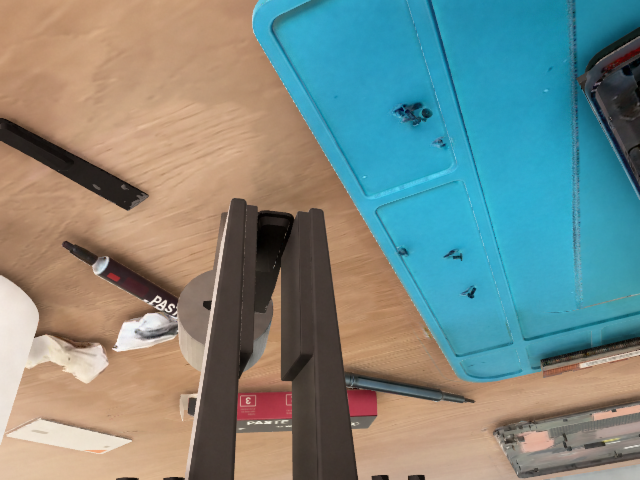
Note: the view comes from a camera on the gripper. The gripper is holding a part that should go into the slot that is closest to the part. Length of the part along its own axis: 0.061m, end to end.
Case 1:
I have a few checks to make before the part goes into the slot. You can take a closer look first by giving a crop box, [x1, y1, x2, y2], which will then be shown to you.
[140, 210, 330, 400]
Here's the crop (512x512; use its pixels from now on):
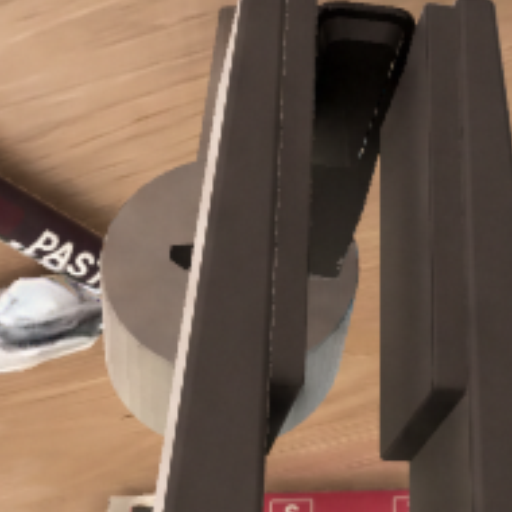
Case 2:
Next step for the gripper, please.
Tilt the part's rear end 4.9° to the left and 4.2° further from the camera, pivoting on its leading end. Shift the part 7.0 mm to the left and 10.4 mm further from the camera. Then push it straight in.
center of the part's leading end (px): (280, 279)
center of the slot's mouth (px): (232, 259)
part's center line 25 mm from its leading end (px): (311, 188)
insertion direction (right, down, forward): [-0.18, 0.62, 0.76]
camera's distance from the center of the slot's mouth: 20.4 cm
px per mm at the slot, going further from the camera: 5.9
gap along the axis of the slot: 13.3 mm
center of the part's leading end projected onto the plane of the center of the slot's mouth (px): (274, 326)
